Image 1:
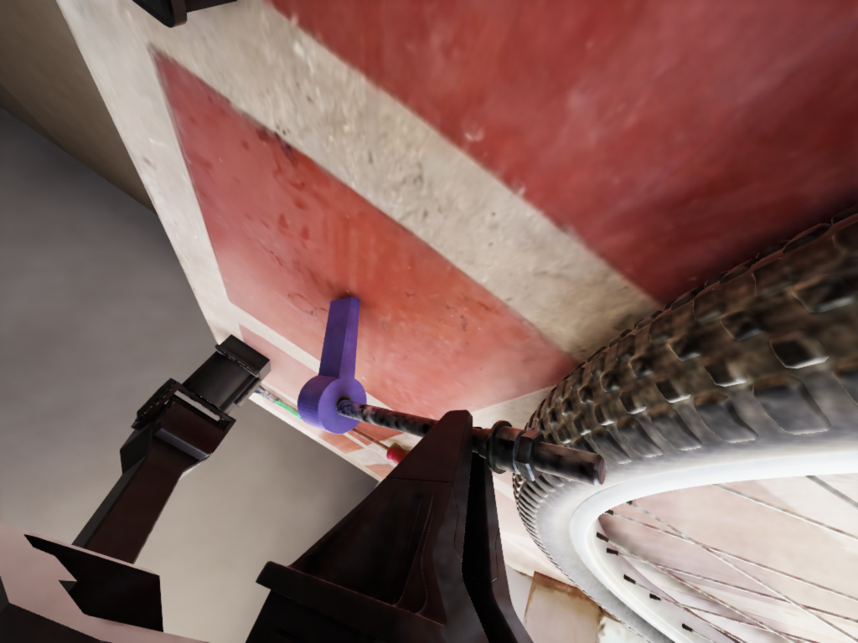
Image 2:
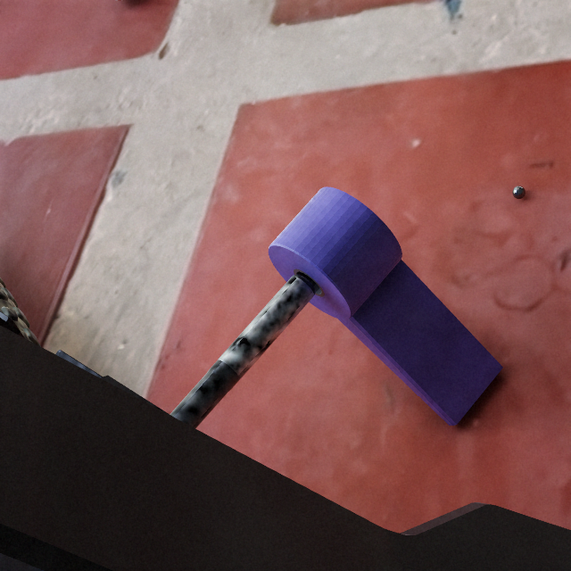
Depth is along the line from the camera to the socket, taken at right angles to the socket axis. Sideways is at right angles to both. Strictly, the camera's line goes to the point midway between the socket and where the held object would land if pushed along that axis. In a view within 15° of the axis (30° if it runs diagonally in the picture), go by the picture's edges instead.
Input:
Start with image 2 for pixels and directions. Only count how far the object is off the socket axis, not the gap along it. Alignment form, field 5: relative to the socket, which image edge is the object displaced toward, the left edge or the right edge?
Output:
Left edge
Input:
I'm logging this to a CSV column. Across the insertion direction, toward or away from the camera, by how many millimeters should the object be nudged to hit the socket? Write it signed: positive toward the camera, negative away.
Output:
-2.1
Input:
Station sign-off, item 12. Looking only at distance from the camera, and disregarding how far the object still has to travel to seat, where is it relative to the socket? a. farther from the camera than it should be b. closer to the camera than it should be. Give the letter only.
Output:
b
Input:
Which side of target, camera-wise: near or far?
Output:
Near.
